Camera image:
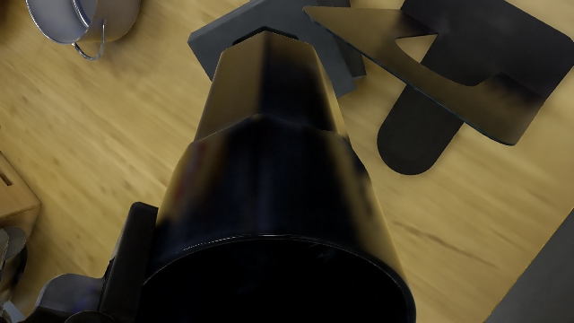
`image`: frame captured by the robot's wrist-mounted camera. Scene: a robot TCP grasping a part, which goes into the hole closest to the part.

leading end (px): [270, 85]
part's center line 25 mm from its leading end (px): [270, 115]
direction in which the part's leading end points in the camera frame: [-0.02, -0.63, 0.78]
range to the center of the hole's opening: 34.1 cm
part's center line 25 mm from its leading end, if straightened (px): [272, 106]
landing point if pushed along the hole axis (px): [265, 29]
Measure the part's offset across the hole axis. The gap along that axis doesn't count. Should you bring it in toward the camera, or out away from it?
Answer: Out away from it
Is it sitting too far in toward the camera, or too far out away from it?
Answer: Too far in toward the camera
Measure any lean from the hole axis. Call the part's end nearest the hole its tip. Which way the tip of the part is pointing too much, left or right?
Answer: It points too much to the right.
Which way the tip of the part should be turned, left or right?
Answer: It should be turned to the left.
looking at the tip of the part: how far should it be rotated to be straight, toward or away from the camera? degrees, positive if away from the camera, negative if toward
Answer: +9°
